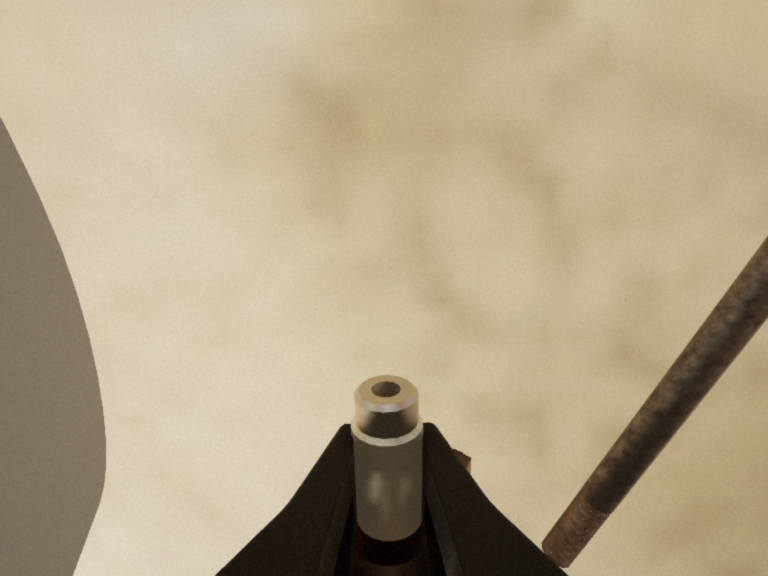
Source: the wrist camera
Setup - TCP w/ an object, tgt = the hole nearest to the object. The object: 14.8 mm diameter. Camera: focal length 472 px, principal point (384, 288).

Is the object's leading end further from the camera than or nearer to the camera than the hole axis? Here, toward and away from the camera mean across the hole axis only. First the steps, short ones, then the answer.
Leading end at (389, 520), hole at (388, 531)
Gap along the axis ≈ 1.2 mm
Pushed straight in, it lands at (389, 524)
Its miss has a component of 7.5 px further from the camera
Scale that way ≈ 3.66 px/mm
Offset = 7.5 / 3.66 = 2.0 mm
Answer: Further

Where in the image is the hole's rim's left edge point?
(349, 532)

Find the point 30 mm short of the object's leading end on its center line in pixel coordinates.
(386, 406)

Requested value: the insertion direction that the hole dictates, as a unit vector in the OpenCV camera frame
[0.01, 0.94, 0.34]

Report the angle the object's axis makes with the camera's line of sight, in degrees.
44 degrees
